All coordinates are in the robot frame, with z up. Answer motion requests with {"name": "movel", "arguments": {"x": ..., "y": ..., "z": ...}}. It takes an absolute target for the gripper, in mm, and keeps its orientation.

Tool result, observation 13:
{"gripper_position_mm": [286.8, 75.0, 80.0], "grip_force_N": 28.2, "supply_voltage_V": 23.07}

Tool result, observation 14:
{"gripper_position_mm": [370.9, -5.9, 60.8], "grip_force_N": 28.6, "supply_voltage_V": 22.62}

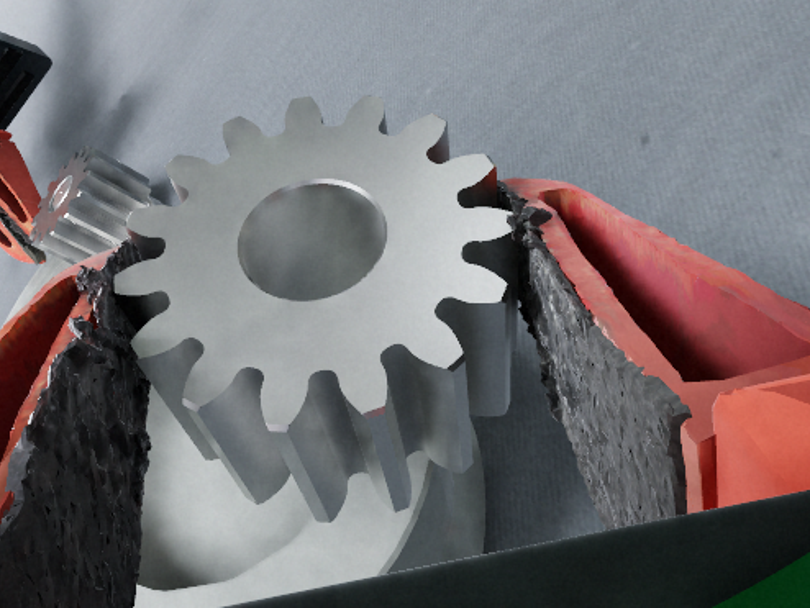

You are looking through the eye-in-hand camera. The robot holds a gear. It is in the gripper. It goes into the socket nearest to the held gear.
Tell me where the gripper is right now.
[370.9, -5.9, 60.8]
